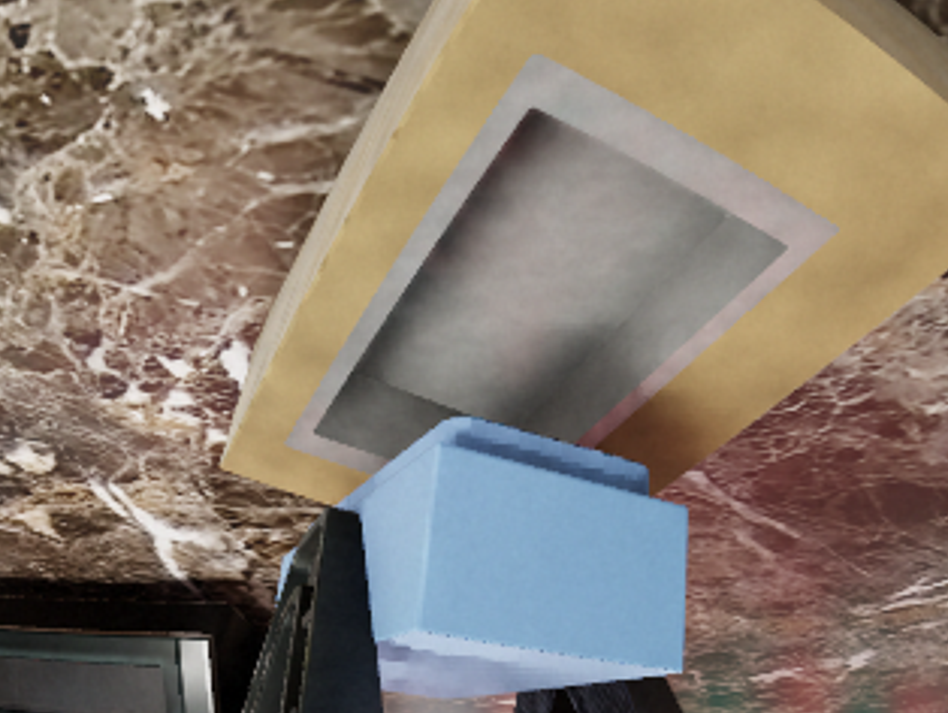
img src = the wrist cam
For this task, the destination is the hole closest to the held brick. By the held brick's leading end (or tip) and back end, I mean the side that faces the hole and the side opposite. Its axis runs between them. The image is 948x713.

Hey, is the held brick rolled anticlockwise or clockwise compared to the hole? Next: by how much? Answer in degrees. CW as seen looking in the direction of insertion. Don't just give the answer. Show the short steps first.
Across its leading end, its midline runs from (362, 481) to (537, 522)
Matched to the hole, that would run from (362, 481) to (537, 522)
So it's rolled about 0°
Answer: 0°
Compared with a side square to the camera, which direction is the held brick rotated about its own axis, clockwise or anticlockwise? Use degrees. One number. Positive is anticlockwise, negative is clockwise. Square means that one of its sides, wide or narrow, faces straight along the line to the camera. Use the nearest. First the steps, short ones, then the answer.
Across its leading end, its midline runs from (362, 481) to (537, 522)
Square to the camera, that would run from (357, 492) to (549, 512)
So it's rolled about 23° clockwise
Answer: -23
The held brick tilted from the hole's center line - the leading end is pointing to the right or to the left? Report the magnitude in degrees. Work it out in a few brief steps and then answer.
Leading end at (453, 502)
20 mm back along its center line: (438, 647)
If it were straight, that would be at (439, 637)
The difference has a component of 0.7 px to the left
At about 7.76 px/mm, that's 0.7 / 7.76 = 0.1 mm
Its back end leans asin(0.1 / 20) = 0° that way
Answer: 0°
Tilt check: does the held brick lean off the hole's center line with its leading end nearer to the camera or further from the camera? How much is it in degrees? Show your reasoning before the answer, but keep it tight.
If it were straight, the held brick would be seen about 59° from end-on
It's seen about 72° from end-on
Its back end leans 72 - 59 = 13° further from the camera, so its leading end points nearer to the camera
Answer: Nearer, 13°
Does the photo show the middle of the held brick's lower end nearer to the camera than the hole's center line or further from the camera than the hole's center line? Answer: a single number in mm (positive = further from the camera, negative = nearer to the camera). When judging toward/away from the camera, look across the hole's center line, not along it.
17.6
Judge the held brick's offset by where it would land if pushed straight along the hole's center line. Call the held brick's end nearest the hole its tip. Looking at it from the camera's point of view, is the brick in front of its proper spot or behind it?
behind
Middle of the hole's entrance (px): (518, 350)
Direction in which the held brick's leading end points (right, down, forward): [0.09, -0.94, 0.34]
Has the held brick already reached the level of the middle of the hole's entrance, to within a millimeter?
No
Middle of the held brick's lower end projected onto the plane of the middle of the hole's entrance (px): (461, 425)
